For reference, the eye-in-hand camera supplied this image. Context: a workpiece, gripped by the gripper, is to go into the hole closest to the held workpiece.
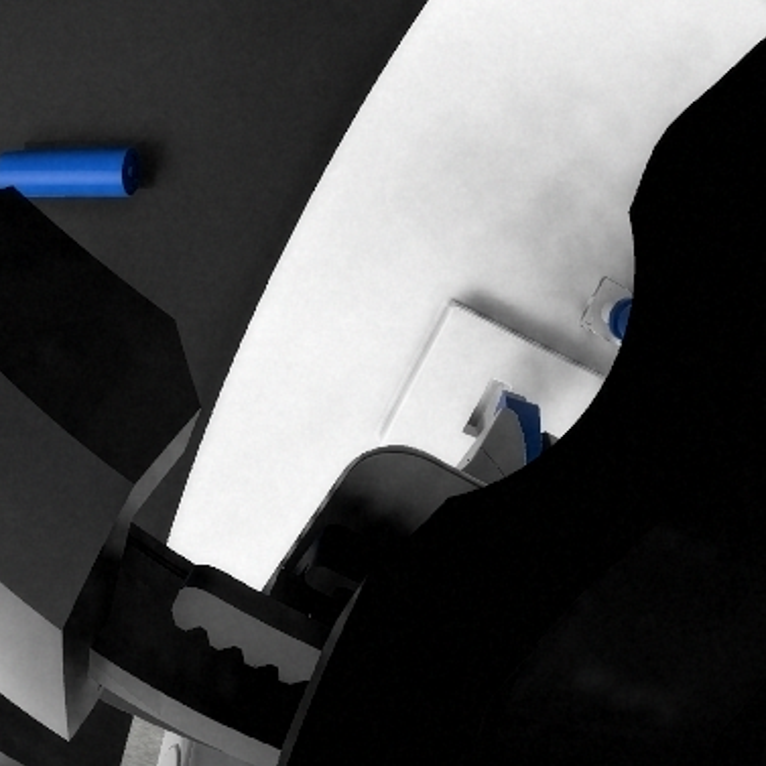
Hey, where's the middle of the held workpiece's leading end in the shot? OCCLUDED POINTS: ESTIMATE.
(502, 422)
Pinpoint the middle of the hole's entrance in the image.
(487, 409)
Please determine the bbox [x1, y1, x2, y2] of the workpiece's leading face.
[481, 389, 524, 453]
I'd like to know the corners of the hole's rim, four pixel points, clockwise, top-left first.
(492, 377), (513, 387), (482, 440), (461, 432)
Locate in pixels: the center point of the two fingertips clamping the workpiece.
(513, 434)
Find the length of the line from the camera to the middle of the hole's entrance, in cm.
16.6 cm
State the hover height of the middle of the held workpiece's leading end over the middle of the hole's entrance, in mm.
14.5
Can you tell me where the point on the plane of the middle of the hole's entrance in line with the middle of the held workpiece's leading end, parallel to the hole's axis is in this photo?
(490, 403)
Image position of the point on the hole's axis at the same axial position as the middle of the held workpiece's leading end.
(499, 428)
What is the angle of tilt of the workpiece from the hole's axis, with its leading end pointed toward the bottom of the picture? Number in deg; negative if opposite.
2.5
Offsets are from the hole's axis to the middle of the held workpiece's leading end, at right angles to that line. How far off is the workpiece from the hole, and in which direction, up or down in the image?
1.9 mm up
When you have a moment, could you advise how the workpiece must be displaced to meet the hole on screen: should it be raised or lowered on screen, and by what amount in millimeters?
Lowered, 1.9 mm
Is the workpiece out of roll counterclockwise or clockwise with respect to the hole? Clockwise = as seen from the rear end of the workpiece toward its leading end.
counterclockwise
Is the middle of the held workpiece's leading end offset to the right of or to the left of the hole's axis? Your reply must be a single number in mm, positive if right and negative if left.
0.9
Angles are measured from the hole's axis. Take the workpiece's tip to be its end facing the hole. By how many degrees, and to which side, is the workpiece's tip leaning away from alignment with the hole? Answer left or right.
7.6 degrees, right
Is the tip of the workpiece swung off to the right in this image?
Yes.
